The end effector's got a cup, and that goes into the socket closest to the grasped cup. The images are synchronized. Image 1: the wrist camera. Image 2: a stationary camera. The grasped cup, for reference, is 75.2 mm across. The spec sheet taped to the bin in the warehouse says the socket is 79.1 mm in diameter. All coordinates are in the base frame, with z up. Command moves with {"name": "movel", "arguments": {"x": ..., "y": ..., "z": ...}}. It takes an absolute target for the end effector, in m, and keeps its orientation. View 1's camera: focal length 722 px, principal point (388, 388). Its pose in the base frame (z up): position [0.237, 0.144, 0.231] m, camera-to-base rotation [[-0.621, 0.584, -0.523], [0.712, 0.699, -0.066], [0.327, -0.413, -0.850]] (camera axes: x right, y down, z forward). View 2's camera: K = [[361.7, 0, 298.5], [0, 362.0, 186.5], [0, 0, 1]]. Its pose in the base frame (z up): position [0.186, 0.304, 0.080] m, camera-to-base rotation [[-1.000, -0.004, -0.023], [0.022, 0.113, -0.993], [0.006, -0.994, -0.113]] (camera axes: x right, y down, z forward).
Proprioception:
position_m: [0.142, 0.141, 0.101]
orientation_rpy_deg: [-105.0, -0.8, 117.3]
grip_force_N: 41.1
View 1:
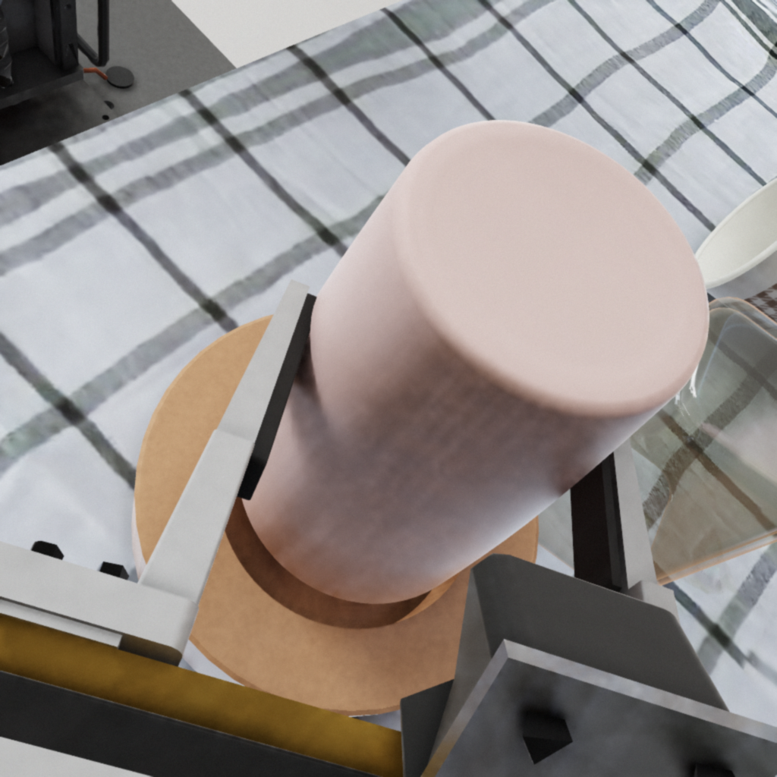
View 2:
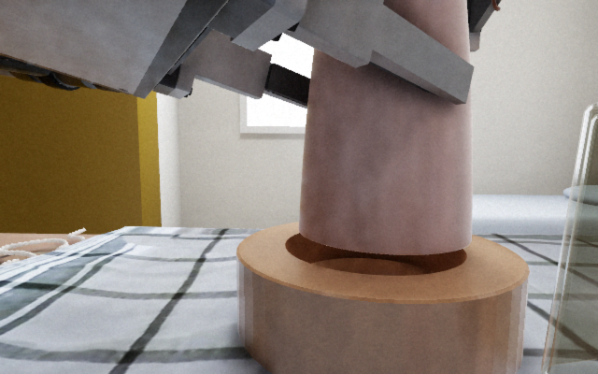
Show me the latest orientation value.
[-105.0, -0.8, 117.3]
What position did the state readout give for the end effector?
[0.142, 0.141, 0.101]
